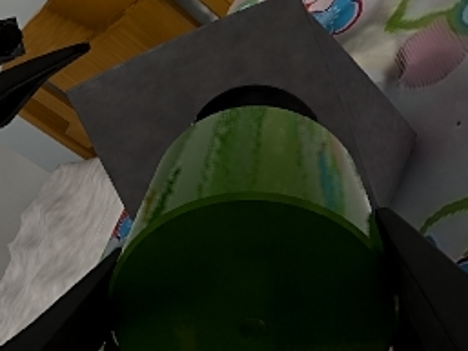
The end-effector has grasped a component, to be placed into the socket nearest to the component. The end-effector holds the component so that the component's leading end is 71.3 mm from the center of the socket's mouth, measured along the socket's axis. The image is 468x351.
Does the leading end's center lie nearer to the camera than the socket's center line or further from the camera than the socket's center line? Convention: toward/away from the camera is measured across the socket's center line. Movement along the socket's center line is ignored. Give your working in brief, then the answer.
Leading end at (257, 209), socket at (256, 154)
Gap along the axis ≈ 71.3 mm
Pushed straight in, it lands at (258, 137)
Its miss has a component of 17.5 px nearer to the camera
Scale that way ≈ 2.61 px/mm
Offset = 17.5 / 2.61 = 6.7 mm
So: Nearer
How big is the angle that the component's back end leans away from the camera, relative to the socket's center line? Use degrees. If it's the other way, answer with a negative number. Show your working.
Leading end at (257, 209)
30 mm back along its center line: (254, 278)
If it were straight, that would be at (256, 266)
The difference has a component of 12.7 px further from the camera
At about 4.53 px/mm, that's 12.7 / 4.53 = 2.8 mm
Its back end leans asin(2.8 / 30) = 5° that way, so its leading end points nearer to the camera
So: +5
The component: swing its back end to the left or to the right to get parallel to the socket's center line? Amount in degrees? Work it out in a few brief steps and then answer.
Leading end at (257, 209)
30 mm back along its center line: (254, 278)
If it were straight, that would be at (256, 266)
The difference has a component of 1.4 px to the left
At about 5.15 px/mm, that's 1.4 / 5.15 = 0.3 mm
Its back end leans asin(0.3 / 30) = 1° that way, so its leading end points to the right
So: Right, 1°
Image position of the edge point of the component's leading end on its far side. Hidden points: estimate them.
(255, 295)
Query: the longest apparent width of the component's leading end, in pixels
212 px
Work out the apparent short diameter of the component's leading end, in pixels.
188 px
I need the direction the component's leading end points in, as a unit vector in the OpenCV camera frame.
[0.06, -0.54, 0.84]
